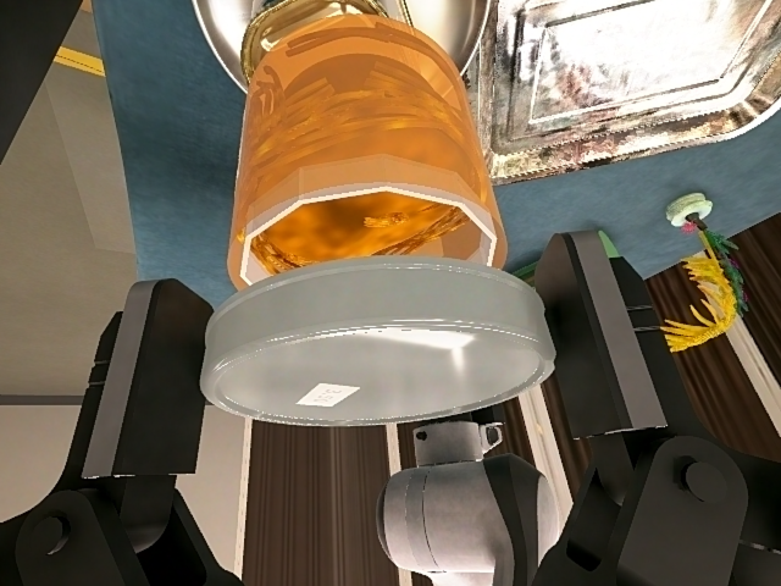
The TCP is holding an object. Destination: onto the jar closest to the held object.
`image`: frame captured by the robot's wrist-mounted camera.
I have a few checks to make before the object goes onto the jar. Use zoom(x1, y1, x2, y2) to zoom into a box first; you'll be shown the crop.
zoom(100, 60, 560, 520)
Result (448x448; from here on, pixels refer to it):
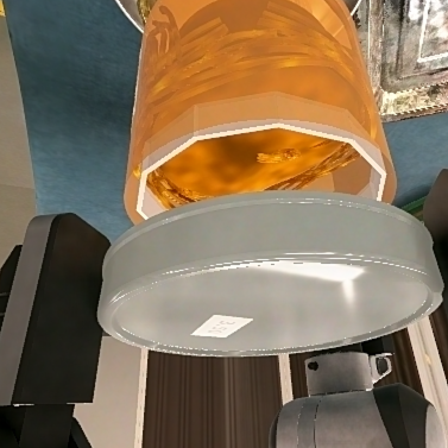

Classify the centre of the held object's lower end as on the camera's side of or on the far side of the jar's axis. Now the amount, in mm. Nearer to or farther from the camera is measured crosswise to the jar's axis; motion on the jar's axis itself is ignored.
5.7 mm to the camera's side

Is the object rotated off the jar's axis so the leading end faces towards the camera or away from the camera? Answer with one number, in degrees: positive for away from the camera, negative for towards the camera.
2

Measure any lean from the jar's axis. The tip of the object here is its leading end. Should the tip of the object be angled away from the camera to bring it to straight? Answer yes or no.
no

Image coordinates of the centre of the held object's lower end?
(272, 278)

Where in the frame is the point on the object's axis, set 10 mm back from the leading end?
(274, 313)

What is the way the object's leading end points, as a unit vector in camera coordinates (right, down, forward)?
[-0.08, -0.87, 0.49]

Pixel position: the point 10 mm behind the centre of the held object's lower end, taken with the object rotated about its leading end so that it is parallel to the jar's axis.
(275, 313)

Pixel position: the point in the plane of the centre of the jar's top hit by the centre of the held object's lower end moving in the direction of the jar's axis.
(265, 200)
